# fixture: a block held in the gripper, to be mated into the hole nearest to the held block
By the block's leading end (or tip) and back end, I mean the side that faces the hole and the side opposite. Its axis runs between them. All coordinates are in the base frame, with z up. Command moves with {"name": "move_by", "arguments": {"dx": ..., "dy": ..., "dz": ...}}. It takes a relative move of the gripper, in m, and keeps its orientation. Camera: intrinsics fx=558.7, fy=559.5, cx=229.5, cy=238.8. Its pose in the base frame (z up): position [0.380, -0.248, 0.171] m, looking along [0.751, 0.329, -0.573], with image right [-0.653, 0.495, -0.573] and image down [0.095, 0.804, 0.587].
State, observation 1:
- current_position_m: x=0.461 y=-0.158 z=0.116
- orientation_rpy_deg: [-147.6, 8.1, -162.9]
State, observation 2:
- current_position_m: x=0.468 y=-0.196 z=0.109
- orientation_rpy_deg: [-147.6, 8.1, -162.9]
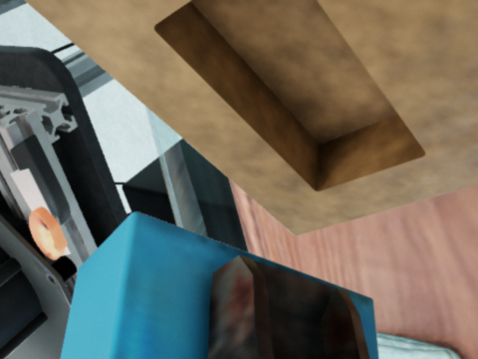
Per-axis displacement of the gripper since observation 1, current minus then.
x=0.007 y=-0.038 z=-0.007

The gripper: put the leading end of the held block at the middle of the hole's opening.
{"name": "move_by", "arguments": {"dx": -0.015, "dy": -0.026, "dz": -0.033}}
